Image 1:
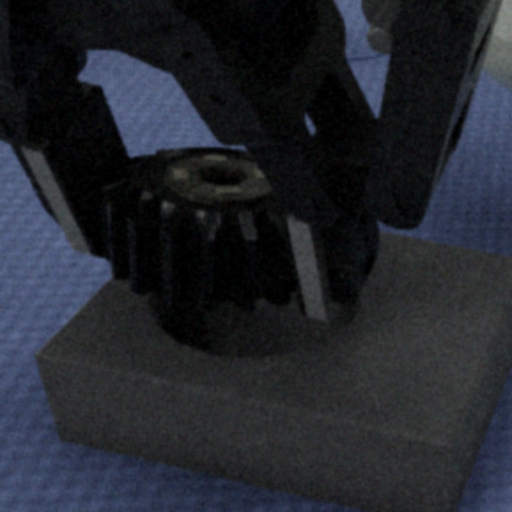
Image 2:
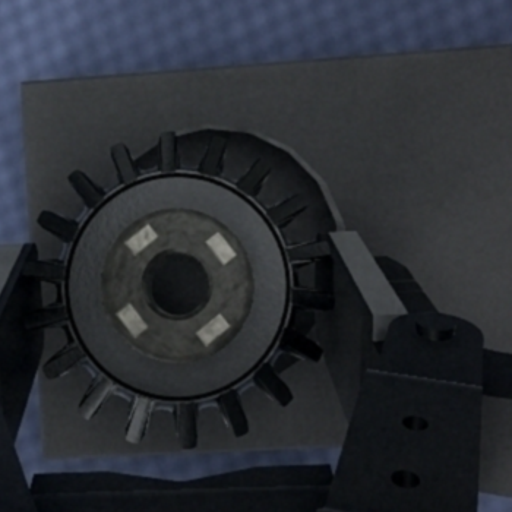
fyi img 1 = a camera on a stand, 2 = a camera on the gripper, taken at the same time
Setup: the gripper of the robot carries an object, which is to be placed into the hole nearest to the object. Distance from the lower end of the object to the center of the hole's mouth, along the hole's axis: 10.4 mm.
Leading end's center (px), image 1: (220, 261)
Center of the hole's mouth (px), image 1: (259, 291)
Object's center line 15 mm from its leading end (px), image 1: (221, 204)
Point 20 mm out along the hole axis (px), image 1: (251, 223)
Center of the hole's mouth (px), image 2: (214, 256)
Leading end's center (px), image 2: (178, 288)
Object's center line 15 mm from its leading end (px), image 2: (177, 285)
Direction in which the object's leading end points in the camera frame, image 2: [0.02, 0.18, 0.98]
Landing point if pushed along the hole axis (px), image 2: (181, 281)
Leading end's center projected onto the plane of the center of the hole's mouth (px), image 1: (225, 296)
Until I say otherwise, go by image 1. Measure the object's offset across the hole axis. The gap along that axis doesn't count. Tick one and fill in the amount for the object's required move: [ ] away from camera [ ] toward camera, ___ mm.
Away from camera, 1 mm
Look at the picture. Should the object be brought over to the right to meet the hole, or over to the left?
right
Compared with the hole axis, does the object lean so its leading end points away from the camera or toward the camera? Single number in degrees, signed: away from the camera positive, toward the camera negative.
-6
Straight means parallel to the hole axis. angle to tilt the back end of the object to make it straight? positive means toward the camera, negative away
+6°
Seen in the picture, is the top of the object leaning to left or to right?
right
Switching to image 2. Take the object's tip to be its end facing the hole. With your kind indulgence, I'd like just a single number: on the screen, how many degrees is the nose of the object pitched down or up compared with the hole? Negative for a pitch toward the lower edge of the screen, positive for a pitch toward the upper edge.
-9°
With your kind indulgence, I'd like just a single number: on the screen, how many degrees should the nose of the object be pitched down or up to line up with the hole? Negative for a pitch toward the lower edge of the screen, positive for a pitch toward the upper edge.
+9°
